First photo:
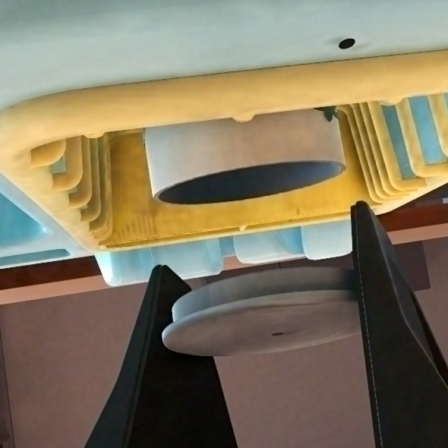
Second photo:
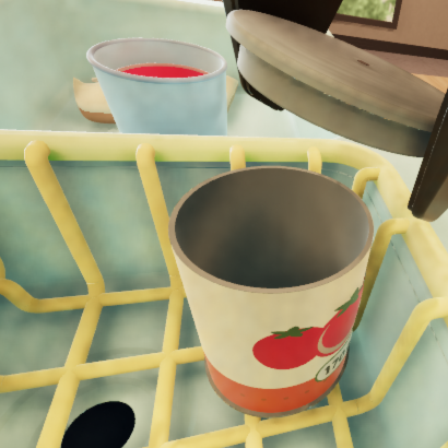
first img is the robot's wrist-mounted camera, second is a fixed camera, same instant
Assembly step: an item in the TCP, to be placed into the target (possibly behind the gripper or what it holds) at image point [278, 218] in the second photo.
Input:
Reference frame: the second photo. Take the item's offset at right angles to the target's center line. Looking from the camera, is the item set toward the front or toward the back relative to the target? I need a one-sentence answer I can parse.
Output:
It is set toward the back.
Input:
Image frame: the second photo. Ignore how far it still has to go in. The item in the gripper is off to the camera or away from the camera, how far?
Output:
Away from the camera, 3.9 mm.
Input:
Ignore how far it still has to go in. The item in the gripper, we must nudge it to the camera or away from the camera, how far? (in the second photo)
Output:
To the camera, 3.9 mm.
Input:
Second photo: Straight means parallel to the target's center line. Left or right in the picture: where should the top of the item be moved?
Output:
Left
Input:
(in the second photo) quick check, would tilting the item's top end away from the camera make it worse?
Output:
yes
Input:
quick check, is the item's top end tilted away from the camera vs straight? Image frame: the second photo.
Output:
yes
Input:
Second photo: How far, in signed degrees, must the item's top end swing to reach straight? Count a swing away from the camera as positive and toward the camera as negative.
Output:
-6°
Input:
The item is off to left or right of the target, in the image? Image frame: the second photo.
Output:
Right
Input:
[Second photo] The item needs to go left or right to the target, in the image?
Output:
Left
